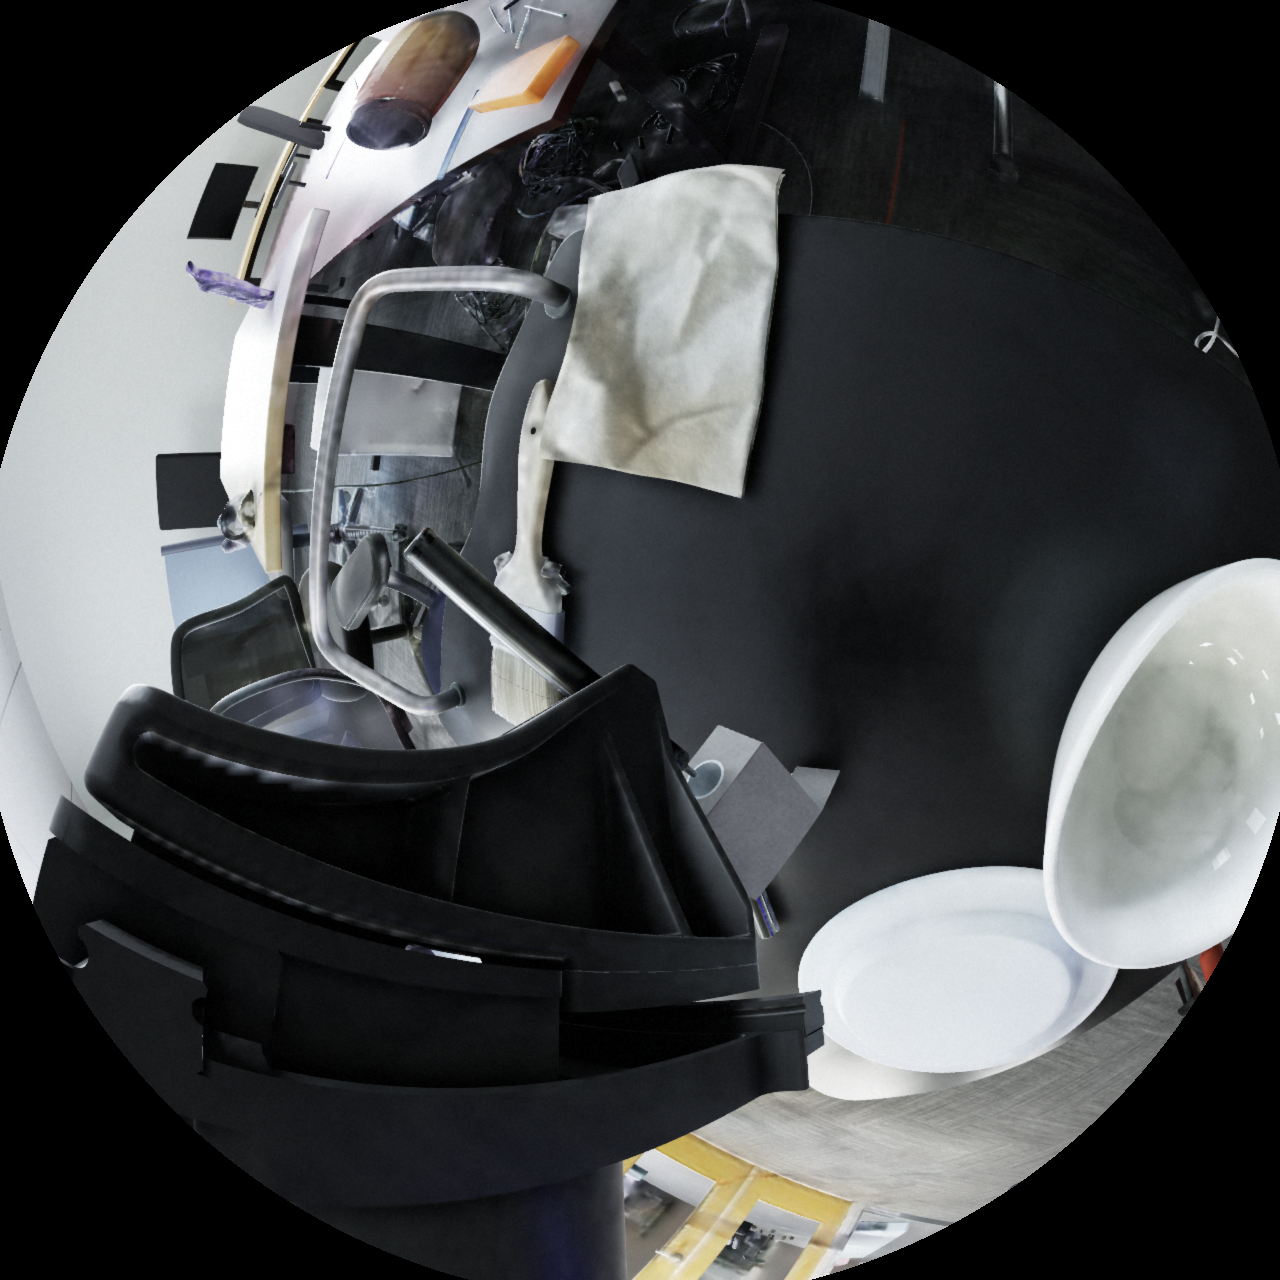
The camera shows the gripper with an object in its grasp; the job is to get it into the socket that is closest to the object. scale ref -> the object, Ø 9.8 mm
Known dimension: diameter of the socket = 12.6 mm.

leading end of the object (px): [695, 775]
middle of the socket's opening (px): [704, 779]
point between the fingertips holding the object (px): [622, 681]
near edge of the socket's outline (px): [714, 788]
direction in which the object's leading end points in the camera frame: [0.63, 0.61, 0.47]
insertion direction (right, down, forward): [0.62, 0.67, 0.40]
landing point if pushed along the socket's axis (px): [696, 775]

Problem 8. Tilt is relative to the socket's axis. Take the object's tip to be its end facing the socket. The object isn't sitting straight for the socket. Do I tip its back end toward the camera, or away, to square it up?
Away

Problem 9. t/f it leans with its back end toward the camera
true

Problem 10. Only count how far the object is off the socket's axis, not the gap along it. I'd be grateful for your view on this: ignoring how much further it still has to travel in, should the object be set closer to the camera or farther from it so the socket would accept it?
closer

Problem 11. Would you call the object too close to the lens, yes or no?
No

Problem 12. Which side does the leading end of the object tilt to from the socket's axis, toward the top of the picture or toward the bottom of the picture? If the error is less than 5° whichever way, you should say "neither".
neither

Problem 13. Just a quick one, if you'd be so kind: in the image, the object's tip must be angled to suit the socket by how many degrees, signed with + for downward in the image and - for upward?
+3°
